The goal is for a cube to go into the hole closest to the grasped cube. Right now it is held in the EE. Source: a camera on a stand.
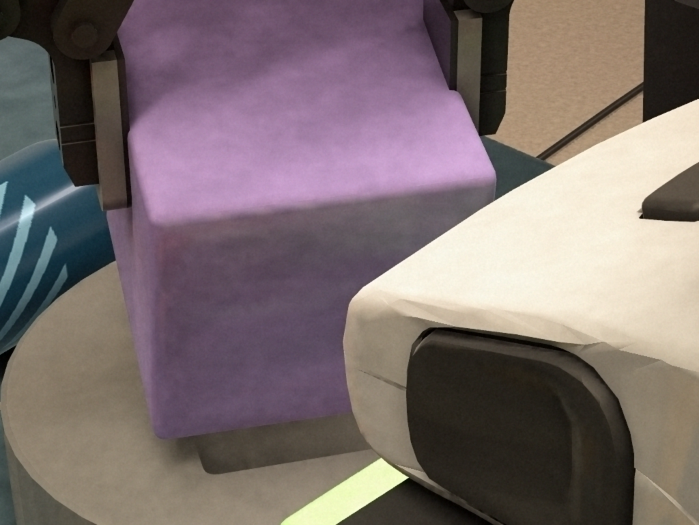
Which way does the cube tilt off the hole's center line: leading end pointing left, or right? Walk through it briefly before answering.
Leading end at (281, 305)
50 mm back along its center line: (287, 148)
If it were straight, that would be at (267, 108)
The difference has a component of 17.1 px right
At about 4.65 px/mm, that's 17.1 / 4.65 = 3.7 mm
Its tail end leans asin(3.7 / 50) = 4° that way, so its leading end points left
=> Left

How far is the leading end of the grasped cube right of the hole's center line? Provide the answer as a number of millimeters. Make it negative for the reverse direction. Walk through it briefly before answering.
Leading end at (281, 305), hole at (330, 364)
Gap along the axis ≈ 17.8 mm
Pushed straight in, it lands at (285, 371)
Its miss has a component of 45.5 px left
Scale that way ≈ 4.31 px/mm
Offset = 45.5 / 4.31 = 10.6 mm
=> -10.6

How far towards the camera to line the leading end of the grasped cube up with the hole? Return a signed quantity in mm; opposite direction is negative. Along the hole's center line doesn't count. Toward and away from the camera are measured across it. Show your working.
Leading end at (281, 305), hole at (330, 364)
Gap along the axis ≈ 17.8 mm
Pushed straight in, it lands at (285, 371)
Its miss has a component of 3.9 px towards the camera
Scale that way ≈ 2.31 px/mm
Offset = 3.9 / 2.31 = 1.7 mm
=> -1.7

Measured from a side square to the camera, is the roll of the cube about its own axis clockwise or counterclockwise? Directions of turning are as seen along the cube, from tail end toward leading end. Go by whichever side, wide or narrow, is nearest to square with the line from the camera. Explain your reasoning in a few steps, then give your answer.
Across its leading end, its midline runs from (130, 326) to (428, 285)
Square to the camera, that would run from (128, 299) to (433, 311)
So it's rolled about 13° counterclockwise
=> Counterclockwise

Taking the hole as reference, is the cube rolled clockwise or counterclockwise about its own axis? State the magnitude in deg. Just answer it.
0 deg

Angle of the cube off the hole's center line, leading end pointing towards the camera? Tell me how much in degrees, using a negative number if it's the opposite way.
-17

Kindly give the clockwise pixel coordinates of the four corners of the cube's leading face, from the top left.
(106, 216), (393, 180), (466, 399), (155, 445)

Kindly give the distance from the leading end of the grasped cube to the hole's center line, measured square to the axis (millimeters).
10.7 mm
